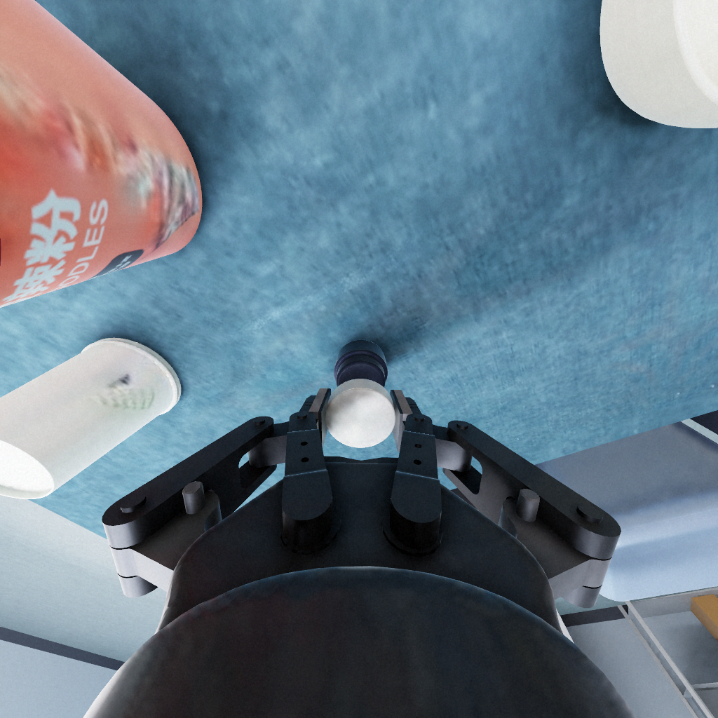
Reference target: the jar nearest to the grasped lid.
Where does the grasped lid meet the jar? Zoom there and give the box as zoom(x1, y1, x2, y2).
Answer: zoom(270, 340, 390, 460)
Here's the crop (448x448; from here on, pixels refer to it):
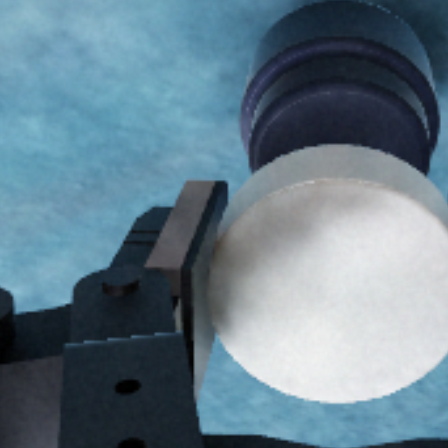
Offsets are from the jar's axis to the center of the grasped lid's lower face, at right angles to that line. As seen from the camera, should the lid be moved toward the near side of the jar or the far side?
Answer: near
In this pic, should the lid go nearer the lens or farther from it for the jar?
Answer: Nearer
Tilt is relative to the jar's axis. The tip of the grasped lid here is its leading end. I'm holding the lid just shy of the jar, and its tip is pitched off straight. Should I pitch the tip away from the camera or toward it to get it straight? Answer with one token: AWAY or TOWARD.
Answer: TOWARD
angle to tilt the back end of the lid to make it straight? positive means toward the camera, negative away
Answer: -8°
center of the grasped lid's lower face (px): (338, 253)
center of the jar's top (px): (339, 163)
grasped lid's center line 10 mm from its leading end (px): (338, 288)
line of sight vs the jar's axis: 34°
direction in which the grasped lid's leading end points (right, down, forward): [0.01, -0.35, 0.94]
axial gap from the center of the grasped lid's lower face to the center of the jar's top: 23.3 mm
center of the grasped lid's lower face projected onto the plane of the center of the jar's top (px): (338, 172)
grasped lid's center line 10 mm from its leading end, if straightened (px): (337, 295)
